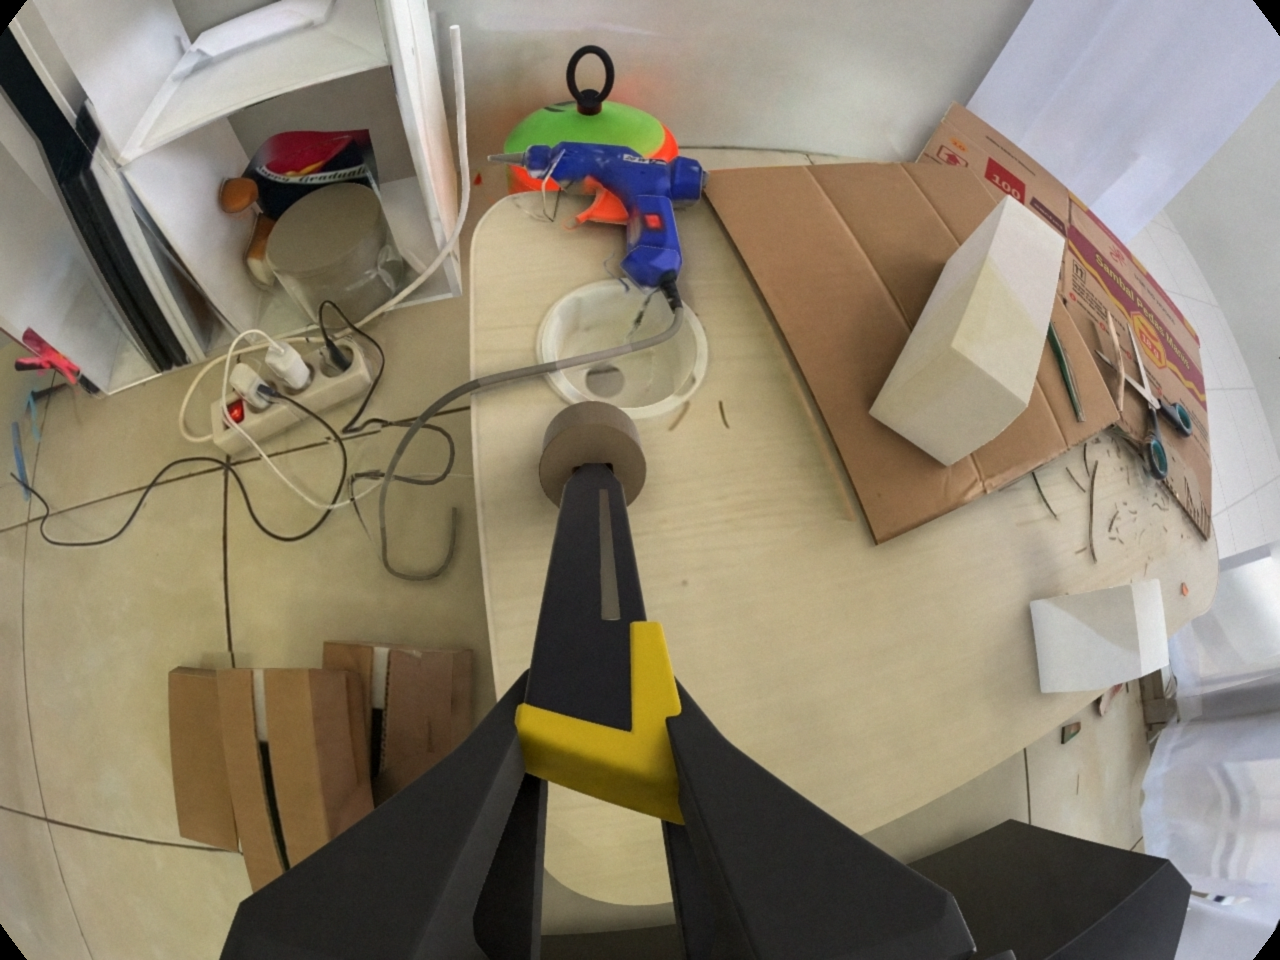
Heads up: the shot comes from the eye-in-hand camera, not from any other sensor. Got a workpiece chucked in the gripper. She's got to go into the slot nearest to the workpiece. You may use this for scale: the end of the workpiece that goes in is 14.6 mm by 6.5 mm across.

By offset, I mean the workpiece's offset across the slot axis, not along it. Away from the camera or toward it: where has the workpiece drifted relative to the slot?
Toward it

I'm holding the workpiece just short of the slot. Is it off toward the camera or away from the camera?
It's off toward the camera.

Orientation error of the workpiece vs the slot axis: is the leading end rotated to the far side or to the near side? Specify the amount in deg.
5° to the far side

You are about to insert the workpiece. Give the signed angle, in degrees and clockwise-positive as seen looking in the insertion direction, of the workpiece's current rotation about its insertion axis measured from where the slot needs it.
+7°

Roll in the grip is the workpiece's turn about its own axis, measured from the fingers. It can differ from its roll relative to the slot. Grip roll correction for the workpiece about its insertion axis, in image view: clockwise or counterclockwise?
counterclockwise

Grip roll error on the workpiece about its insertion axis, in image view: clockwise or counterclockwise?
clockwise

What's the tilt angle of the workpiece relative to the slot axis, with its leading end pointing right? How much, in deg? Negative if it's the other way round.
1
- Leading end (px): [593, 466]
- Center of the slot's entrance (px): [592, 473]
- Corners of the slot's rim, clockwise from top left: [570, 466], [612, 462], [614, 479], [573, 484]
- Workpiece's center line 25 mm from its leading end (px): [593, 493]
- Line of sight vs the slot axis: 27°
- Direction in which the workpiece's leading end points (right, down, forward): [-0.08, -0.37, 0.92]
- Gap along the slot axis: 1.4 mm
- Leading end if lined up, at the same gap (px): [592, 475]
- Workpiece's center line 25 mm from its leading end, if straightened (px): [595, 500]
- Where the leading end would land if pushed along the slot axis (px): [593, 464]
